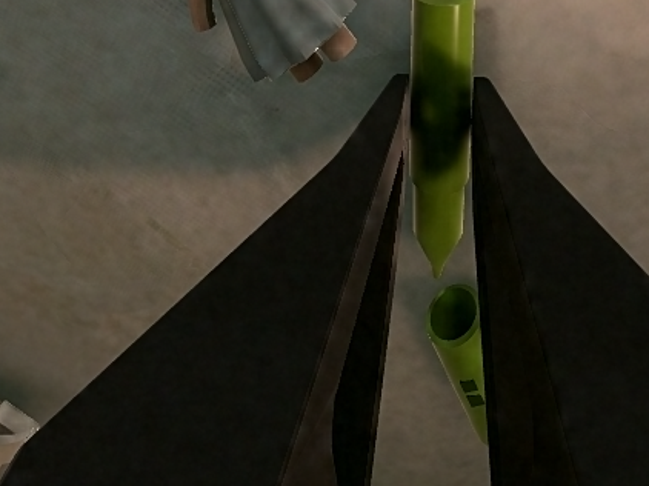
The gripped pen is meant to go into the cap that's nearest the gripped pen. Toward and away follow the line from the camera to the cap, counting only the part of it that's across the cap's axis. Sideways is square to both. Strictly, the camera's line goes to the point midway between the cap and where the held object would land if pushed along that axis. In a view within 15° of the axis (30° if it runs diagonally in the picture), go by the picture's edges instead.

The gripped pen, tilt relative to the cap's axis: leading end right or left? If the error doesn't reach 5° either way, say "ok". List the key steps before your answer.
Leading end at x=436, y=275
50 mm back along its center line: x=440, y=100
If it were straight, that would be at x=359, y=109
The difference has a component of 75.6 px right
At about 4.53 px/mm, that's 75.6 / 4.53 = 16.7 mm
Its back end leans asin(16.7 / 50) = 20° that way, so its leading end points left
So: left

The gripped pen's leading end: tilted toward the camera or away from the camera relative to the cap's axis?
away

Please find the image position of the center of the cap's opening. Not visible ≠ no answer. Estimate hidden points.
x=453, y=313

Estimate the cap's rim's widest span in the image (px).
55

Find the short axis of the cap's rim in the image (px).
43

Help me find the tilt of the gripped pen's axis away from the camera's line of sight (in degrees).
39

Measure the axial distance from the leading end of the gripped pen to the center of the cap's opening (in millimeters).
12.5

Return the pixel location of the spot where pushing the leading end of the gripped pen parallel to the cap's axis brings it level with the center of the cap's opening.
x=454, y=313
